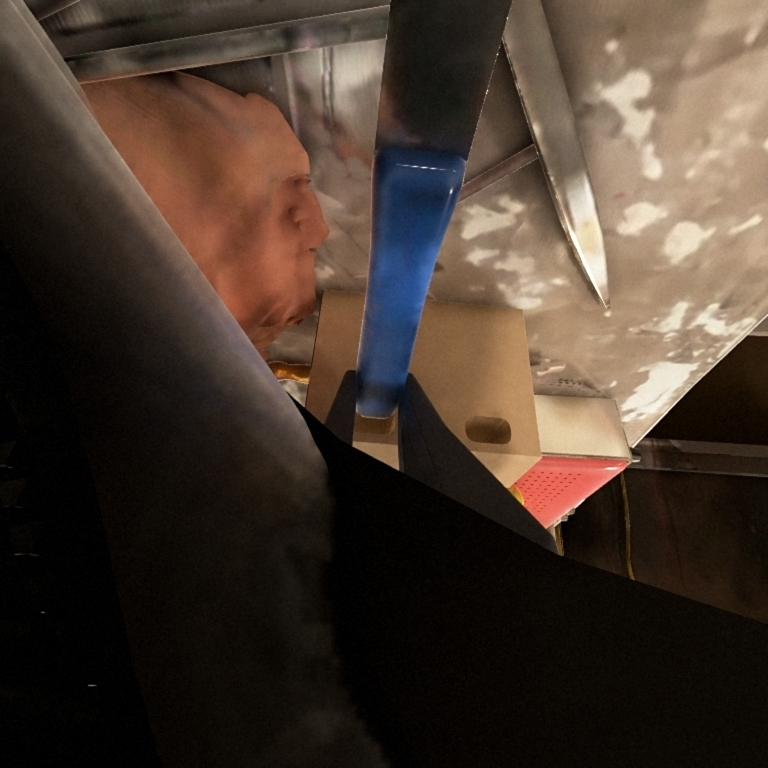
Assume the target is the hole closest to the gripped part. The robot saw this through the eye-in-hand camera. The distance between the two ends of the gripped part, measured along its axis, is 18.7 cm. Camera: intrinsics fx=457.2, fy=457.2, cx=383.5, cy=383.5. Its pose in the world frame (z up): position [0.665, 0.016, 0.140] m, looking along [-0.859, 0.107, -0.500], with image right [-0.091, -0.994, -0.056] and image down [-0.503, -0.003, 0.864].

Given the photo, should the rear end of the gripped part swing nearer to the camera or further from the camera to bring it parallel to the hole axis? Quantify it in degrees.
0.2 degrees nearer

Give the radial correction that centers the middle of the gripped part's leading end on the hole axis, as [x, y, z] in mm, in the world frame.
[0.1, 0.3, -1.9]

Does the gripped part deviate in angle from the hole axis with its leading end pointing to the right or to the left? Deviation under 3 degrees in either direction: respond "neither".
neither

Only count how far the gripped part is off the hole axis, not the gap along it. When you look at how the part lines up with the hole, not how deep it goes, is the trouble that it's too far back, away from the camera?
No

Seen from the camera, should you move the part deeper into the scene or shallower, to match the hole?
Deeper

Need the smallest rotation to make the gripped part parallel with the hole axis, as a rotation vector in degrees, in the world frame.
[0, 0, 1]

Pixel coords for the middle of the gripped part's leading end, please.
[374, 412]

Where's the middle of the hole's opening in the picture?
[371, 419]

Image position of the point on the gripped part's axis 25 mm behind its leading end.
[380, 377]

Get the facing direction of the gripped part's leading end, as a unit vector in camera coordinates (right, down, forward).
[-0.10, 0.49, 0.86]

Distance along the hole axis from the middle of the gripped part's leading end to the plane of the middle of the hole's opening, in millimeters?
11 mm

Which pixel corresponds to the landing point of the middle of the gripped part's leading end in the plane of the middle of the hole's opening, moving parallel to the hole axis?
[372, 424]

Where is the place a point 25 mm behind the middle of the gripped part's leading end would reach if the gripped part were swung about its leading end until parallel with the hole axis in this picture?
[380, 377]
